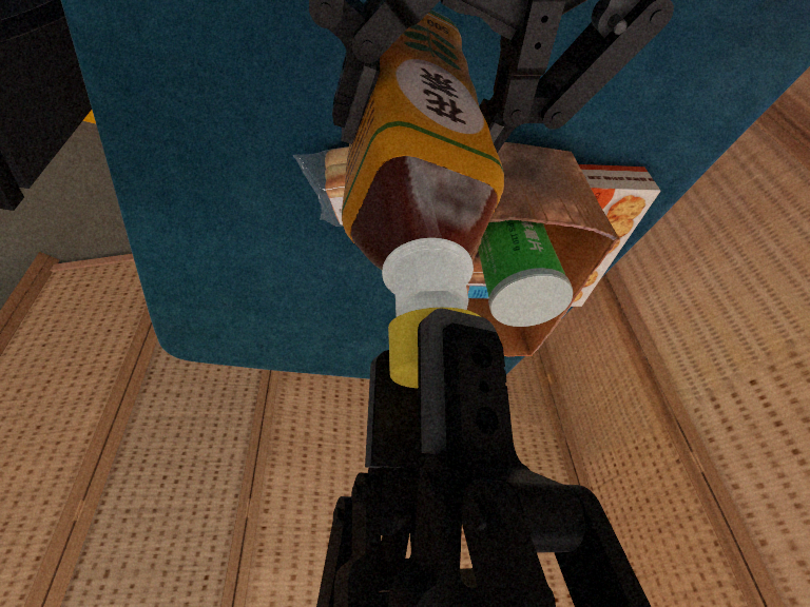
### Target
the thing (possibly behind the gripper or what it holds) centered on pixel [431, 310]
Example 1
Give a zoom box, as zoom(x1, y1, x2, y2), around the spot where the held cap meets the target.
zoom(370, 240, 520, 390)
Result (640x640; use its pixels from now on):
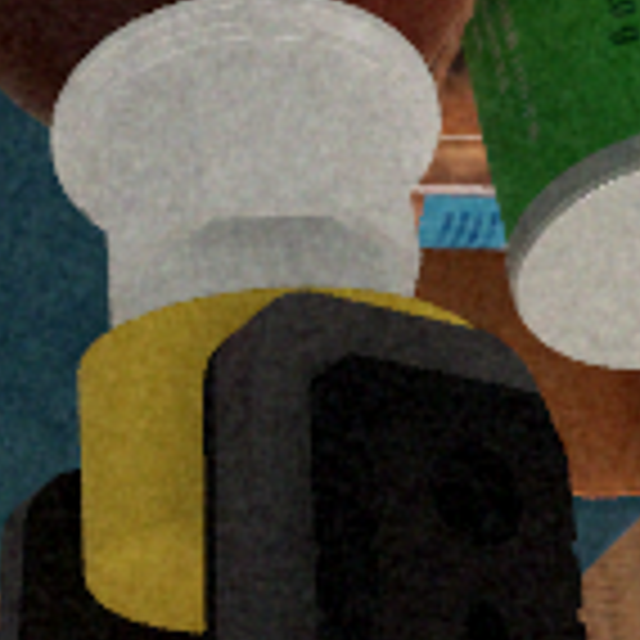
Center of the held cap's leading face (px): (280, 367)
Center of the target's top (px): (263, 302)
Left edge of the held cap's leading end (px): (79, 380)
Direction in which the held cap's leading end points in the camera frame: [-0.03, -0.91, 0.42]
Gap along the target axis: 6.3 mm
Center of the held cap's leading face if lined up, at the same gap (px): (271, 368)
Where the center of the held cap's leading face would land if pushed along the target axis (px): (272, 301)
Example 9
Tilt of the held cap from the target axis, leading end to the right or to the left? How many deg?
Right, 2.8°
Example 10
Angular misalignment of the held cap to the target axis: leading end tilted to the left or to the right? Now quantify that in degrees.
Right, 2.8°
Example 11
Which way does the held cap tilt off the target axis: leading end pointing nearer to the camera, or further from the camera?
Nearer
